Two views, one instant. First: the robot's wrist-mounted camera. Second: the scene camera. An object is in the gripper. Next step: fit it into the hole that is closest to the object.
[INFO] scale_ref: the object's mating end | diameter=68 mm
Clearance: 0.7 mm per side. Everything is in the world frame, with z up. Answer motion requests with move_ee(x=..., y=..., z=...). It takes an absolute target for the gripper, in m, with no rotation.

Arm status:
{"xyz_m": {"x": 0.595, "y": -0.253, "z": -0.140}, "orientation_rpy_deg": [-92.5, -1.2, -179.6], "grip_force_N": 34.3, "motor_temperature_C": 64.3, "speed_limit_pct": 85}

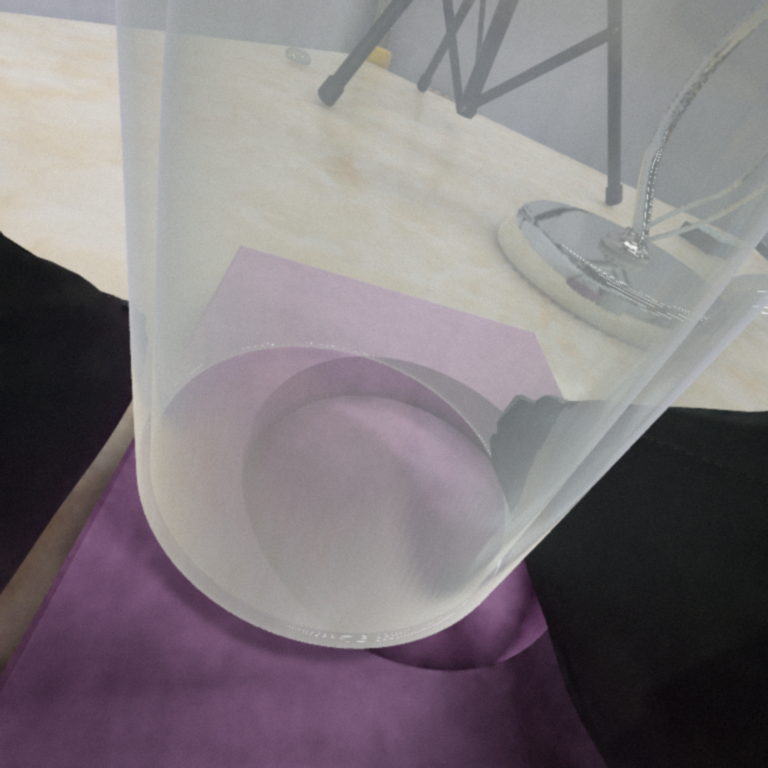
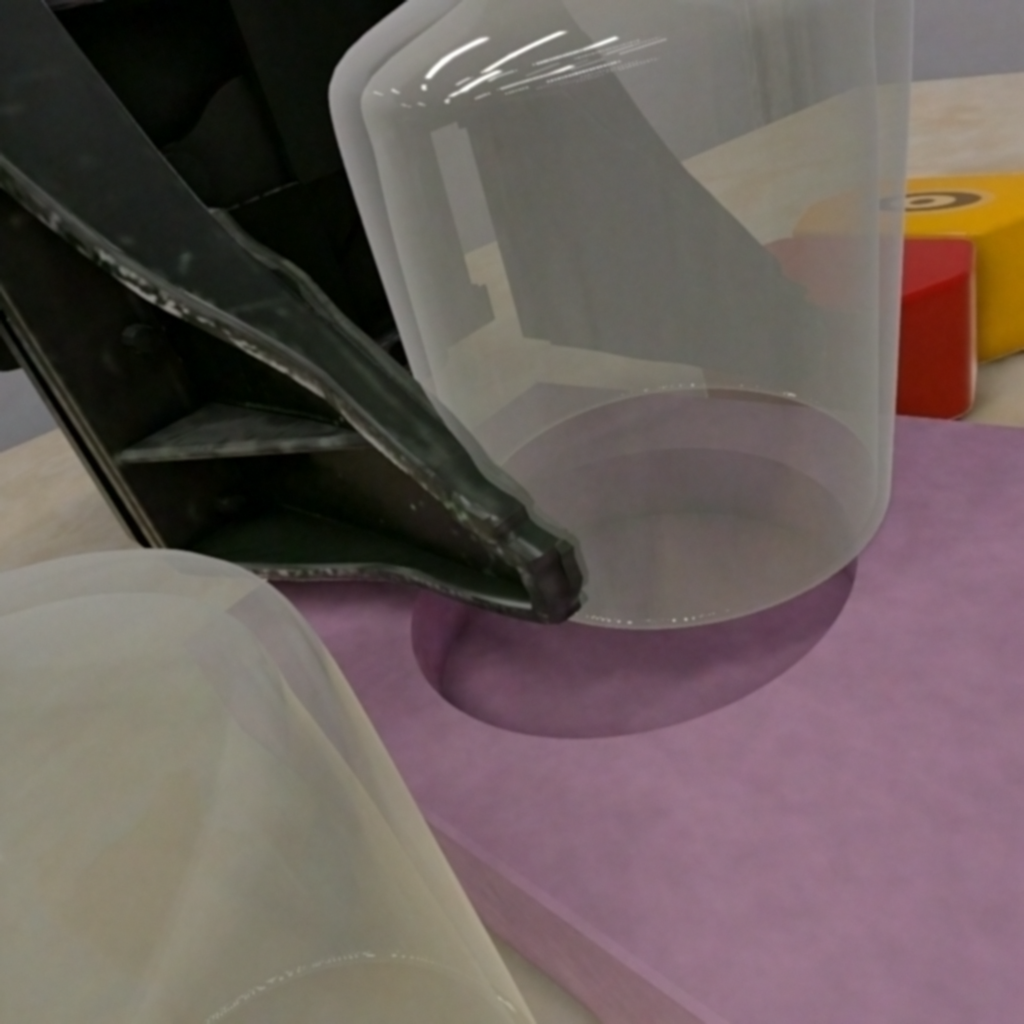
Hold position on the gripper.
move_ee(x=0.595, y=-0.253, z=-0.140)
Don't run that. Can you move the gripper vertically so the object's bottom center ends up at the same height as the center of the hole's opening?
move_ee(x=0.595, y=-0.253, z=-0.144)
